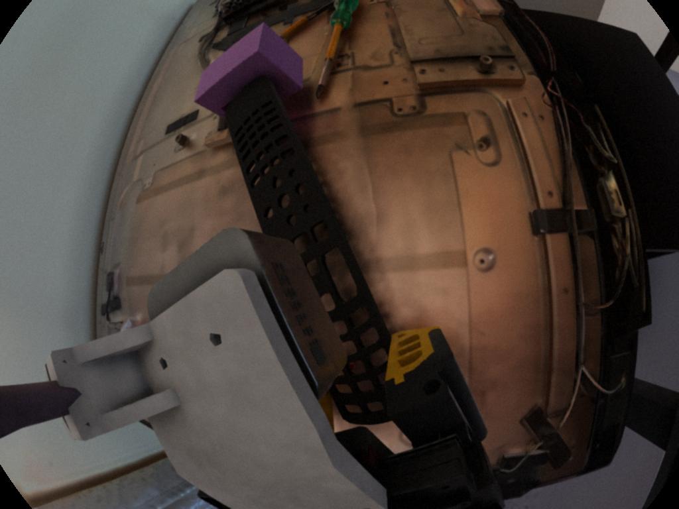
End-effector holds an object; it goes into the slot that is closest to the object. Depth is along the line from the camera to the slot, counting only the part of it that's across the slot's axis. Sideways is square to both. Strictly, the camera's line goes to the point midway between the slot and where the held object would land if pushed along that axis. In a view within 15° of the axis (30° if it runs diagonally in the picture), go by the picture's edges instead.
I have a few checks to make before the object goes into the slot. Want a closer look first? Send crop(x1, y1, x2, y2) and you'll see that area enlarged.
crop(70, 60, 370, 360)
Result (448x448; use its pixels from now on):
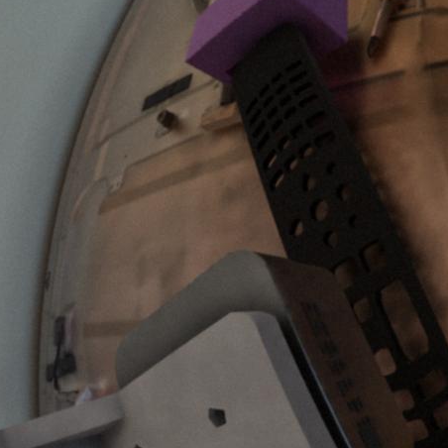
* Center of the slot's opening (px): [256, 54]
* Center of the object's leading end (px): [259, 46]
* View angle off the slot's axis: 46 degrees
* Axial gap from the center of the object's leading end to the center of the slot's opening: 3.4 mm
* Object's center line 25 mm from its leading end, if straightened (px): [254, 78]
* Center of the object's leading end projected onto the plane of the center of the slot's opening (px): [260, 42]
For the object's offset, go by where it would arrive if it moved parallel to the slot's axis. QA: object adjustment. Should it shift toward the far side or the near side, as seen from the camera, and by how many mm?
Far side, 10.9 mm
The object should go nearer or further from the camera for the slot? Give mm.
Further, 10.9 mm.
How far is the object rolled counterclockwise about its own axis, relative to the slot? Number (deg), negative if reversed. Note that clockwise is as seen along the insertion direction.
0
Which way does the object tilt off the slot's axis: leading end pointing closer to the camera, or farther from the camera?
Farther
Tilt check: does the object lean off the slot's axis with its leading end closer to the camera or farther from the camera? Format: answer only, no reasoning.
Farther
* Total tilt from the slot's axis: 20 degrees
